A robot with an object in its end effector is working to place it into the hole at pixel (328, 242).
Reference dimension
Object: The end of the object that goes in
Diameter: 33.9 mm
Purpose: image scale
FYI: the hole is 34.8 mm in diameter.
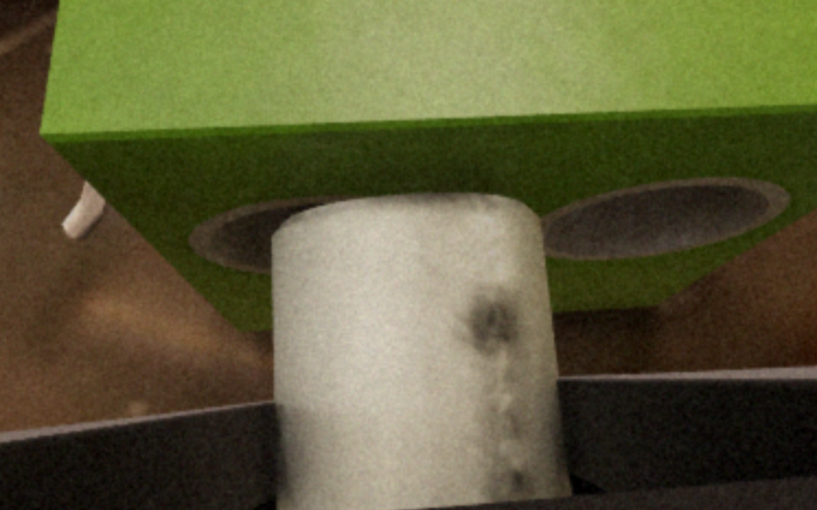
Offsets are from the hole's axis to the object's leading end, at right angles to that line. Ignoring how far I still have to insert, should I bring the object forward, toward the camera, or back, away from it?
I should bring it back.

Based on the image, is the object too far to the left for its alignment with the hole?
No

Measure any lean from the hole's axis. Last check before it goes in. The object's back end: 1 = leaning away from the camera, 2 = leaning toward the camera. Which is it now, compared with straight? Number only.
1

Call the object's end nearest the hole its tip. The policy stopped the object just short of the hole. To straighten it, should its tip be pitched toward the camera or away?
Its tip should be pitched away from the camera.
